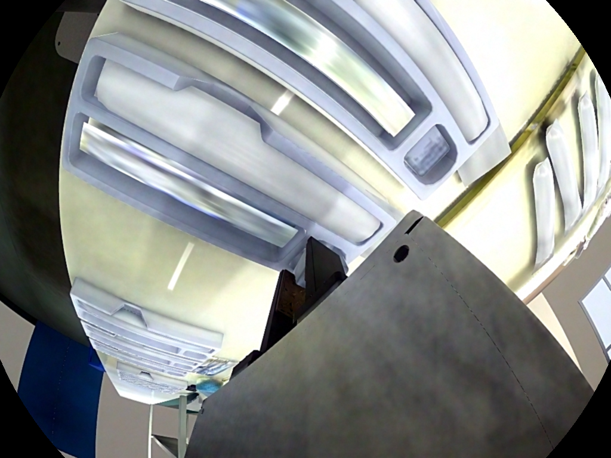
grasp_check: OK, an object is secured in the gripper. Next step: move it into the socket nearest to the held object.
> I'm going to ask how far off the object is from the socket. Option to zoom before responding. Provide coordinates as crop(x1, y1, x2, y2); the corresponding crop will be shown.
crop(290, 200, 400, 310)
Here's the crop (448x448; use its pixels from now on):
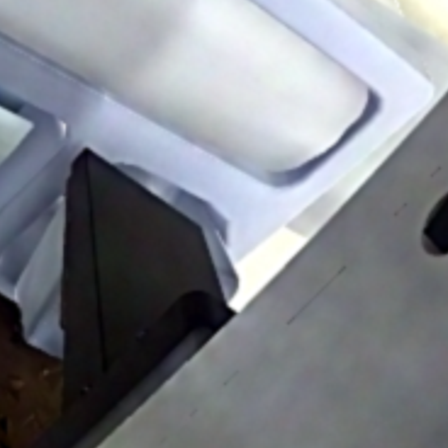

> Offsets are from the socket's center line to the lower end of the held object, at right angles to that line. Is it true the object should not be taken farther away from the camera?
No

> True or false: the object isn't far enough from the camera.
True

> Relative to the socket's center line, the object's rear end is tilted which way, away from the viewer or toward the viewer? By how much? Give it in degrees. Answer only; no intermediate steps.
11 deg toward

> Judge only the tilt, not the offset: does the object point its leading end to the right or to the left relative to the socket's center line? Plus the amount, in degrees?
3 deg left

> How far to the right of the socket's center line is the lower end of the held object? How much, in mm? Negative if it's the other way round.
-0.4
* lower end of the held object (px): [115, 258]
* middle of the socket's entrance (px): [115, 249]
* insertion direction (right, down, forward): [-0.13, -0.65, 0.74]
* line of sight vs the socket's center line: 50 deg
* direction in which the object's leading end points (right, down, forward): [-0.14, -0.49, 0.86]
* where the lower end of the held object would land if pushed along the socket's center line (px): [111, 239]
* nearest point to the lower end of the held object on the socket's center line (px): [119, 267]
